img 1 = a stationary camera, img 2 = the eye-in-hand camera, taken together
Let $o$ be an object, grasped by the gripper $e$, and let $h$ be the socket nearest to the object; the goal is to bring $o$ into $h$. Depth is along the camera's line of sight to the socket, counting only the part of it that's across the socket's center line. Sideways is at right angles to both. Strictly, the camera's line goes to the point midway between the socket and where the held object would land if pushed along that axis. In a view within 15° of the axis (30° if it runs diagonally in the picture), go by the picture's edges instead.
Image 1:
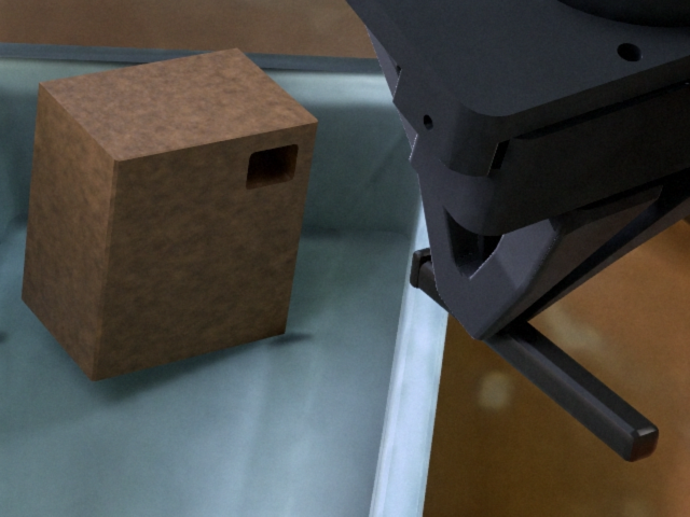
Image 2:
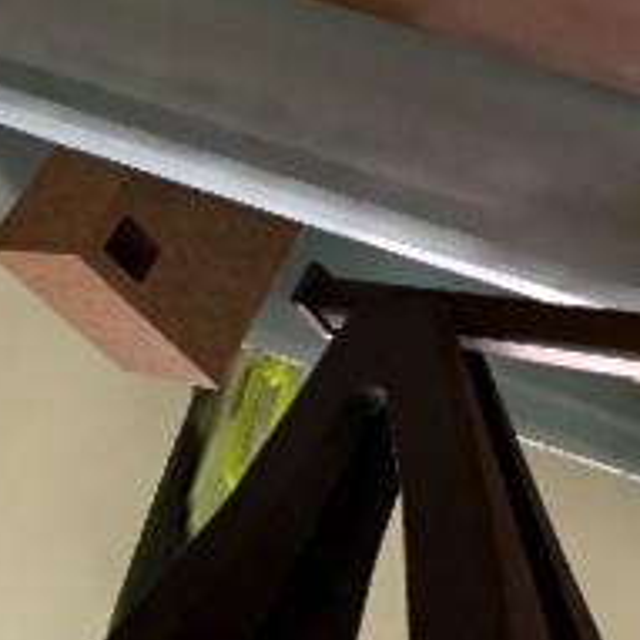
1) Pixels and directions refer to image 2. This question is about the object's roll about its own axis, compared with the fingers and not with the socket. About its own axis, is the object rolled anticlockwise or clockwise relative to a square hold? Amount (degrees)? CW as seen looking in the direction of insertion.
6 deg clockwise
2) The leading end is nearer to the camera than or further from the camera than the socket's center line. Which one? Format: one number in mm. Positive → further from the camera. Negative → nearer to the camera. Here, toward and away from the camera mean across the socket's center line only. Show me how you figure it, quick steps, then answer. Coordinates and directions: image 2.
Image 2: leading end at [314, 299], socket at [133, 249]
Image 1: leading end at [431, 260], socket at [272, 166]
Let g be the gap along the axis, d the offset away from image 2's camera, and s the offset downward in image 2
s ≈ 6.4 mm
In image 2 it looks 28.8 mm out along the axis: 0.63 g + 0.78 d - 0.02 s = 28.8
In image 1 it looks 35.8 mm out along the axis: 0.71 g - 0.14 d - 0.69 s = 35.8
Solving: g = 55.2 mm, d = -7.5 mm
Final answer: -7.5
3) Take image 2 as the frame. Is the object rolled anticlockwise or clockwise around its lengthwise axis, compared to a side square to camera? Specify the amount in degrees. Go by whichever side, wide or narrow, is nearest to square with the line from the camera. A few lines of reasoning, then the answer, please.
Across its leading end, its midline runs from [303, 320] to [325, 278]
Square to the camera, that would run from [311, 324] to [318, 274]
So it's rolled about 29° clockwise
Final answer: 29 deg clockwise
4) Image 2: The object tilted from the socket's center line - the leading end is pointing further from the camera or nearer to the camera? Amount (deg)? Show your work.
If it were straight, the object would be seen about 50° from end-on
It's seen about 48° from end-on
Its back end leans 50 - 48 = 2° nearer to the camera, so its leading end points further from the camera
Final answer: 2 deg further
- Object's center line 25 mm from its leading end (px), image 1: [507, 323]
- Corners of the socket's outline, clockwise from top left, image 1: [250, 153], [299, 143], [293, 180], [244, 190]
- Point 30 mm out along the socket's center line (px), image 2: [237, 255]
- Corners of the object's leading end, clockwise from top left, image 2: [307, 258], [342, 298], [321, 339], [284, 300]
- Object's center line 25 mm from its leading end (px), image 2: [446, 317]
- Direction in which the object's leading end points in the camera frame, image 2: [-0.70, -0.06, 0.71]
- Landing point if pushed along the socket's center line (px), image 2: [103, 279]
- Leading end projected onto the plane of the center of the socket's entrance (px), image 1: [286, 128]
